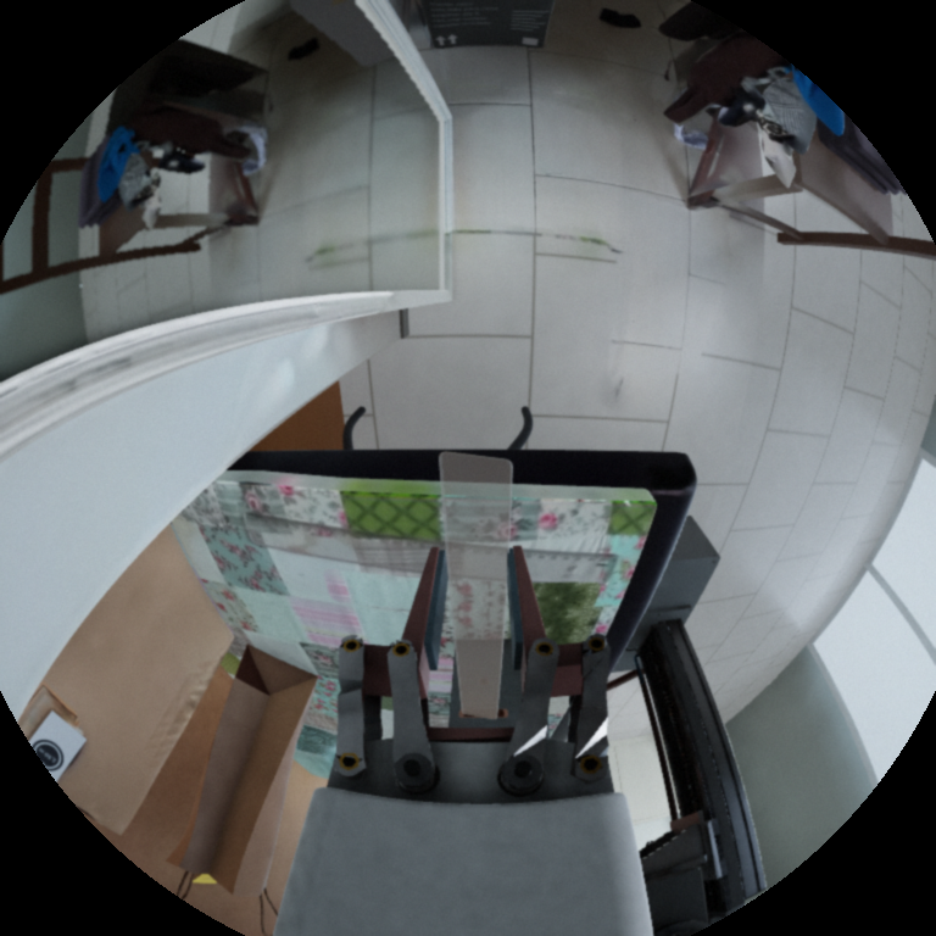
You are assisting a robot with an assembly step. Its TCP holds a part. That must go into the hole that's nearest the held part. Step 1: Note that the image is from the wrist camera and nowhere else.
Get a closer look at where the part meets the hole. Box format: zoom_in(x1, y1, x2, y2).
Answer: zoom_in(410, 640, 540, 770)
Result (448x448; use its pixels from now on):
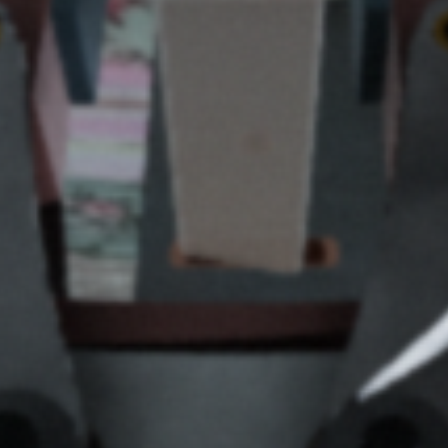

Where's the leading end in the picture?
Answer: (239, 262)

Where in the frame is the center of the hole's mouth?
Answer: (254, 252)

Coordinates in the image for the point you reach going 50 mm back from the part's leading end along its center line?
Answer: (238, 162)

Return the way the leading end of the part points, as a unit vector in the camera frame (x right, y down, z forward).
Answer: [0.03, 0.92, 0.40]

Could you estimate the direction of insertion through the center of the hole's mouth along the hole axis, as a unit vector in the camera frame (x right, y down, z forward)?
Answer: [0.05, 0.88, 0.47]

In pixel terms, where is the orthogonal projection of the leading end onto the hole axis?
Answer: (254, 251)

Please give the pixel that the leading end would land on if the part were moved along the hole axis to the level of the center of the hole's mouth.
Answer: (240, 263)

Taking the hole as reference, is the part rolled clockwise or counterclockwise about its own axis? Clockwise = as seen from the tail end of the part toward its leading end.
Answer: clockwise

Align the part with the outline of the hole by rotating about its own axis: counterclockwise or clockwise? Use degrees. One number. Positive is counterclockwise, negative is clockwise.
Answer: 12.0

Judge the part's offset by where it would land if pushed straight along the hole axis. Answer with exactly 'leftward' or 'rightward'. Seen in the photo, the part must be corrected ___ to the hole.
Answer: rightward

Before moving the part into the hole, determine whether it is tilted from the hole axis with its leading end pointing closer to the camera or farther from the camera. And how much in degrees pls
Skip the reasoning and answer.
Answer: closer, 4.7°

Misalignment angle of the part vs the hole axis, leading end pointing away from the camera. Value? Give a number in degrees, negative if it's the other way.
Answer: -4.7

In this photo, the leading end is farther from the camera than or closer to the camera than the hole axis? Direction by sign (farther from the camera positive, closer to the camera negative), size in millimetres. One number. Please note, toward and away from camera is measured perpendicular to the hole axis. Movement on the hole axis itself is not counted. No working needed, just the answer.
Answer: -2.8

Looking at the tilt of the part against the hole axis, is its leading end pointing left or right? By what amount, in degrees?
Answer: left, 1.3°
